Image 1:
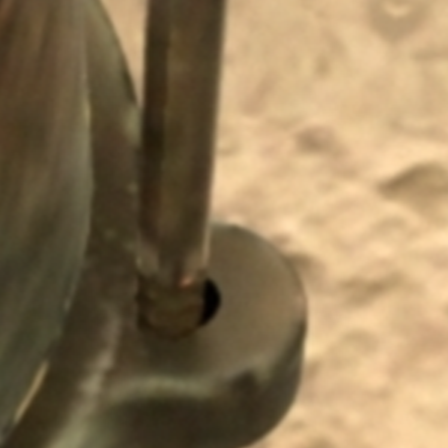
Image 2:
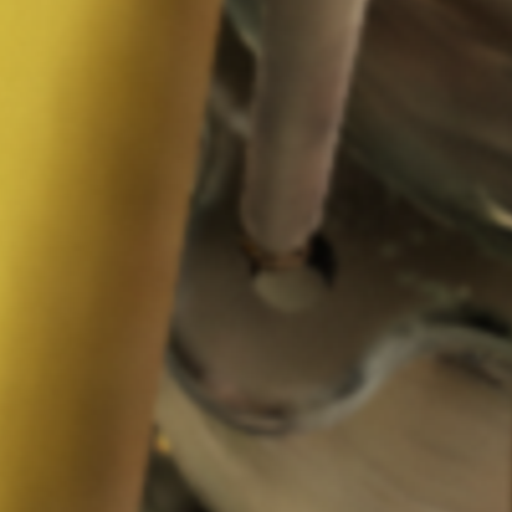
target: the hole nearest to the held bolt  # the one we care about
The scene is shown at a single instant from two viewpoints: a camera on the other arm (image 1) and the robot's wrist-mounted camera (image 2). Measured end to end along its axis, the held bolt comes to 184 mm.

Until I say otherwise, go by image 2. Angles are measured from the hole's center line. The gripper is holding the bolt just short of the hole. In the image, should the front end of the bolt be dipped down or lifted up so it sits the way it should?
down

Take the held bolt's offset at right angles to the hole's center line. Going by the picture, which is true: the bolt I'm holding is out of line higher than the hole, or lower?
higher

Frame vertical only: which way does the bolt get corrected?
Toward the bottom

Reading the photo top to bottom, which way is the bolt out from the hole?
Toward the top

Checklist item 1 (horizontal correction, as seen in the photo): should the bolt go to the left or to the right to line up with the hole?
Right

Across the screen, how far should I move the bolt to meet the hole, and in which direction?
1.3 mm to the right

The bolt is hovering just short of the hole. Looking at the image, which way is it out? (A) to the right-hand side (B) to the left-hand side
B
